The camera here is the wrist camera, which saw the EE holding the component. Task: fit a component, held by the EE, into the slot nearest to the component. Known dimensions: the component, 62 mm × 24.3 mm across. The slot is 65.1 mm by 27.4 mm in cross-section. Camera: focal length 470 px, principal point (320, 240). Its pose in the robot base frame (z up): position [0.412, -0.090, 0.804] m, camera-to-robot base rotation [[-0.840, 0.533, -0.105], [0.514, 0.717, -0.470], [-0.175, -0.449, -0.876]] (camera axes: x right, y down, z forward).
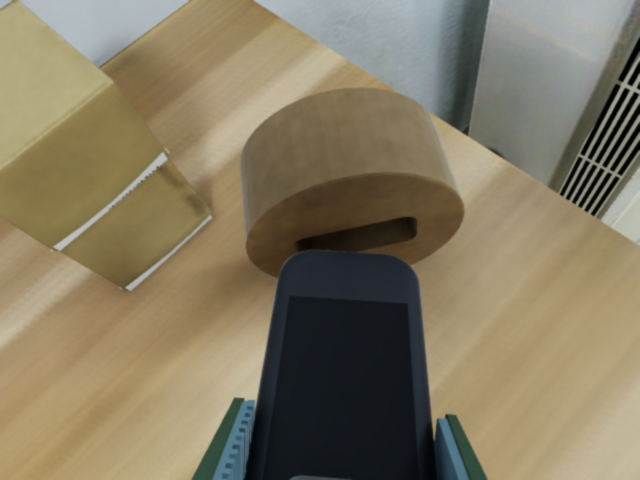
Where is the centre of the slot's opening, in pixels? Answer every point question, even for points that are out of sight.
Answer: (355, 240)
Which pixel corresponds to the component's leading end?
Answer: (348, 263)
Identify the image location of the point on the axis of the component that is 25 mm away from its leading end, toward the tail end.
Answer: (347, 307)
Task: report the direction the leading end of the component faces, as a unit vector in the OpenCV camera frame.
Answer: [0.07, -0.72, 0.69]
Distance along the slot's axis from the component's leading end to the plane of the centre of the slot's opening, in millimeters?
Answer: 21 mm
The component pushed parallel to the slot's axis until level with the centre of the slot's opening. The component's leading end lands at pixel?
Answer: (341, 224)
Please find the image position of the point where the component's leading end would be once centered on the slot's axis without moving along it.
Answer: (363, 276)
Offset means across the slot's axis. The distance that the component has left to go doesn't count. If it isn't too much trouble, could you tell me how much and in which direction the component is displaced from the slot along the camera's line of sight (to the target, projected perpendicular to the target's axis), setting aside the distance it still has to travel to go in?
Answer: 19 mm toward the camera
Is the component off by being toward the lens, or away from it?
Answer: Toward the lens, 19 mm.
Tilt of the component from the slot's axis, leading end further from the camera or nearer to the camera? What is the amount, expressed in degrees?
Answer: 17° further
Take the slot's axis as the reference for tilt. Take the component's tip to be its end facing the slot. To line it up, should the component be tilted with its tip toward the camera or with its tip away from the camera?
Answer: Tilt it 17° with its tip toward the camera.
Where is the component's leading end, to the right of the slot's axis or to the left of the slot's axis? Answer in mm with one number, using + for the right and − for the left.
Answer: -6
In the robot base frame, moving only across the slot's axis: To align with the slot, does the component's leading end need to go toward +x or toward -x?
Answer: -x
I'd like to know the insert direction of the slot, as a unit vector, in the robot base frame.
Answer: [-0.39, -0.92, 0.00]
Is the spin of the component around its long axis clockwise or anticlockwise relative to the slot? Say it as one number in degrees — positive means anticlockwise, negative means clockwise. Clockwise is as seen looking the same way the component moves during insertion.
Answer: -11
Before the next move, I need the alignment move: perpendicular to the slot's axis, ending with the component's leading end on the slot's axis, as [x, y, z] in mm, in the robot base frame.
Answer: [-4.7, 2.0, -19.5]
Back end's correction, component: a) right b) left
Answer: a
